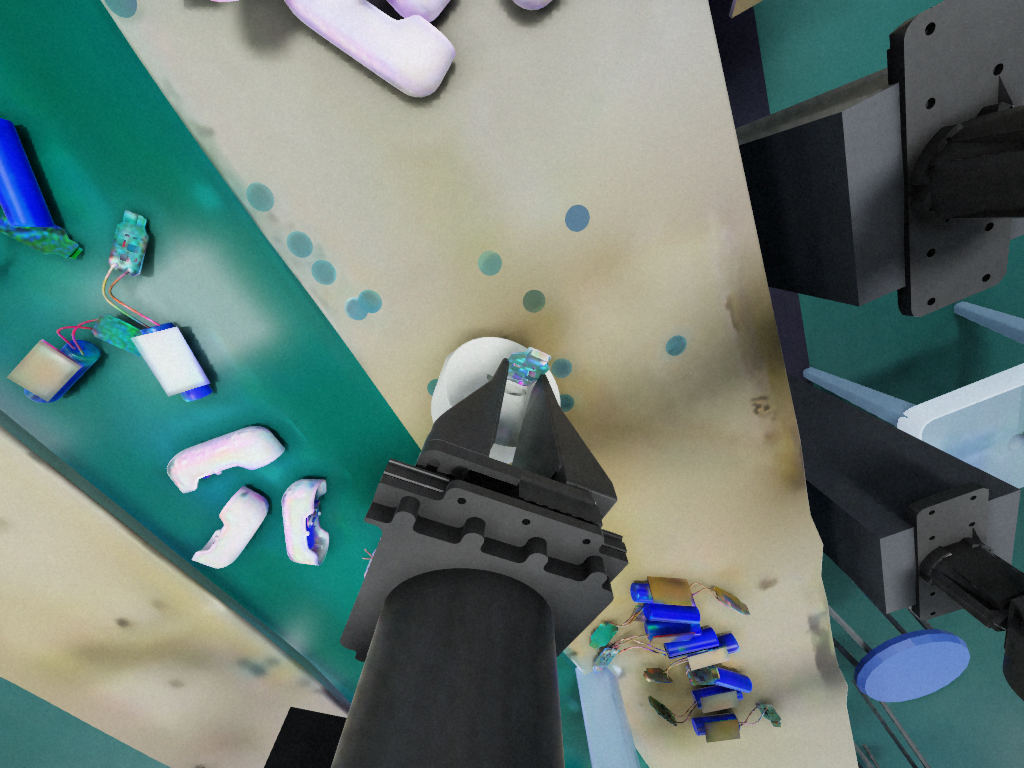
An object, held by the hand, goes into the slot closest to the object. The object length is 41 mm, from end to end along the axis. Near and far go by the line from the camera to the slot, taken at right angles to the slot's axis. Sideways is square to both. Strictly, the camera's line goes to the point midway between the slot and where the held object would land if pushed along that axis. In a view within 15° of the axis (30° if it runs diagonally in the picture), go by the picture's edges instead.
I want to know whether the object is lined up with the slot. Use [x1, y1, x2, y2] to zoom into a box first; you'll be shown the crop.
[460, 310, 580, 430]
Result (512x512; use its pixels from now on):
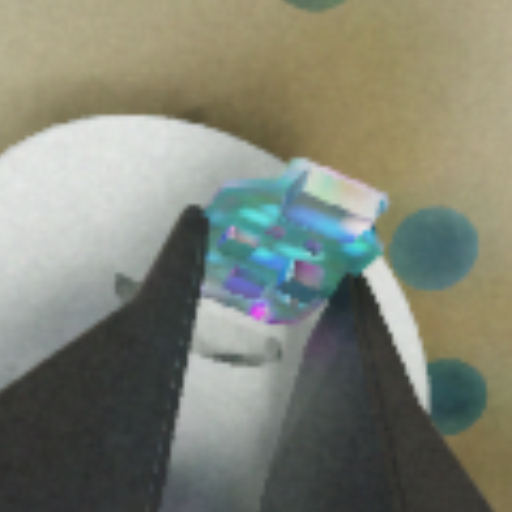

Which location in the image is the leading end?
(220,303)

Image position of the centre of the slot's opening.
(197,329)

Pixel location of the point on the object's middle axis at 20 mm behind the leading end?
(276,249)

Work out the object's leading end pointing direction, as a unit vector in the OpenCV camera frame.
[-0.34, 0.32, 0.88]

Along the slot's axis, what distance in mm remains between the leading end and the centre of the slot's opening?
7.2 mm

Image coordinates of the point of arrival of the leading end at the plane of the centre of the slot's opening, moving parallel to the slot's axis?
(199,329)

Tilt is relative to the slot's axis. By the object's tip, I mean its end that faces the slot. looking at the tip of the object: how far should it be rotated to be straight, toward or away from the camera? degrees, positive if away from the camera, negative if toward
-11°

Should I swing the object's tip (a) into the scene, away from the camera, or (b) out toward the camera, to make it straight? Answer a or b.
b

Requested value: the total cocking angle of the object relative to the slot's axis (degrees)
12
